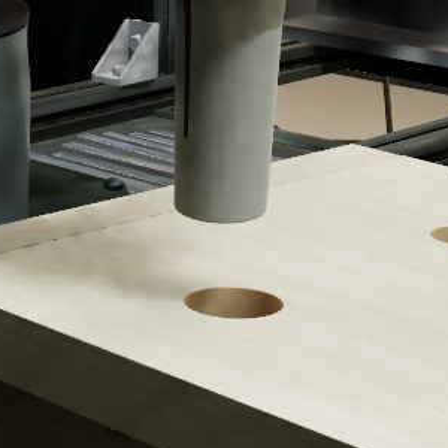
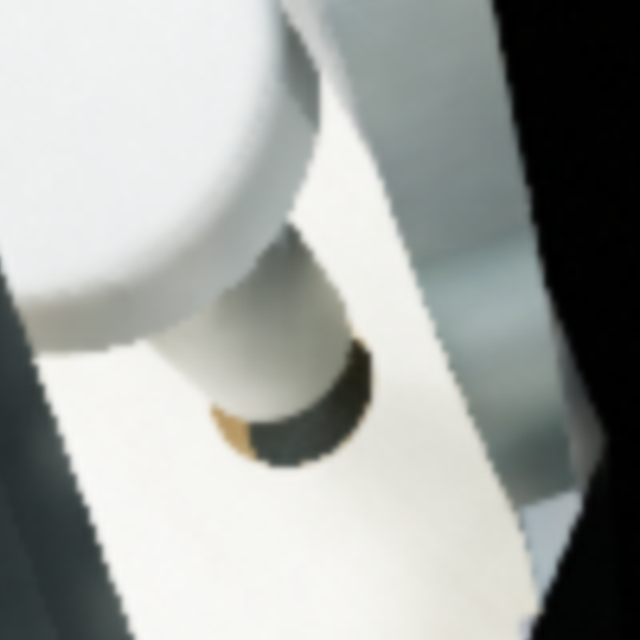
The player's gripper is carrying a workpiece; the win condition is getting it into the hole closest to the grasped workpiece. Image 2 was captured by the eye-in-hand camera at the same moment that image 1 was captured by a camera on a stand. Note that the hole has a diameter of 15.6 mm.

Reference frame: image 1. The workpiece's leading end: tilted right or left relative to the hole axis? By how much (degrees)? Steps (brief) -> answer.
Leading end at (220, 207)
30 mm back along its center line: (229, 19)
If it were straight, that would be at (228, 15)
The difference has a component of 1.2 px right
At about 6.71 px/mm, that's 1.2 / 6.71 = 0.2 mm
Its tail end leans asin(0.2 / 30) = 0° that way
Answer: 0°
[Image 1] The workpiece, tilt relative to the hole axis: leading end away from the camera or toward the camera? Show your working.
If it were straight, the workpiece would be seen about 74° from end-on
It's seen about 70° from end-on
Its tail end leans 74 - 70 = 4° toward the camera, so its leading end points away from the camera
Answer: Away
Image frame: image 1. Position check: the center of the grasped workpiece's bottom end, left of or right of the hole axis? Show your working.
Leading end at (220, 207), hole at (233, 302)
Gap along the axis ≈ 15.4 mm
Pushed straight in, it lands at (216, 301)
Its miss has a component of 17.3 px left
Scale that way ≈ 6.38 px/mm
Offset = 17.3 / 6.38 = 2.7 mm
Answer: Left
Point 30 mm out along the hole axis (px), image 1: (241, 116)
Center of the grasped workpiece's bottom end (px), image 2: (270, 341)
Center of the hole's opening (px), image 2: (289, 384)
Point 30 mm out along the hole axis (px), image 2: (185, 296)
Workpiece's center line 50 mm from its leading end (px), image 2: (60, 96)
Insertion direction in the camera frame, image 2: [0.33, 0.47, 0.82]
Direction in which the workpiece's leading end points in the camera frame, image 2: [0.33, 0.54, 0.77]
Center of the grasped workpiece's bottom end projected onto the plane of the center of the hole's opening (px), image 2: (318, 383)
